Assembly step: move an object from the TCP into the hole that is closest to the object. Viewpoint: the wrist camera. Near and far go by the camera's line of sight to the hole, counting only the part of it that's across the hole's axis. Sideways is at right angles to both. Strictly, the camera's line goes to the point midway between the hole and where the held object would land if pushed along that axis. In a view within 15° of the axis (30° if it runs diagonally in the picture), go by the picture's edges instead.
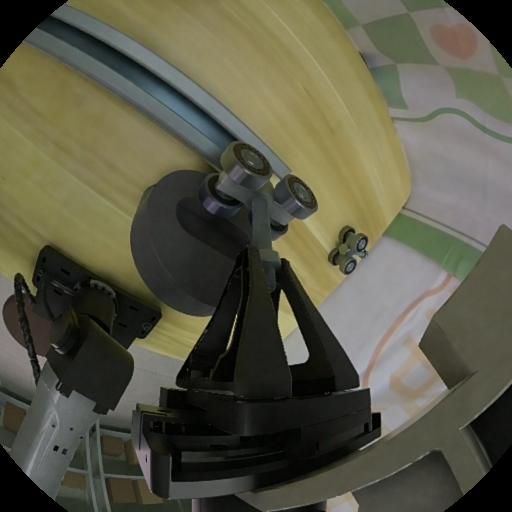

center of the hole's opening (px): (218, 231)
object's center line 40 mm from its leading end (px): (273, 181)
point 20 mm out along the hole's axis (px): (235, 220)
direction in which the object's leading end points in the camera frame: [-0.59, 0.42, 0.69]
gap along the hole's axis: 20.0 mm
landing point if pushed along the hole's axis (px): (226, 223)
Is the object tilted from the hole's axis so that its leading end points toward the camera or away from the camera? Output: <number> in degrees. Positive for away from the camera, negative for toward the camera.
7
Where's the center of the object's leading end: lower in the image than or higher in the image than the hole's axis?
higher
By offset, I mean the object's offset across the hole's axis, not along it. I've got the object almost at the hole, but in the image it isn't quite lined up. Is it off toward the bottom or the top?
top
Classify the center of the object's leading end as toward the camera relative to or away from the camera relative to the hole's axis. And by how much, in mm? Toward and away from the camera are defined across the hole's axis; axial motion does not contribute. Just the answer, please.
away, 15.0 mm
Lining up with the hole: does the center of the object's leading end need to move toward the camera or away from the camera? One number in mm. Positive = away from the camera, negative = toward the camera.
-15.0
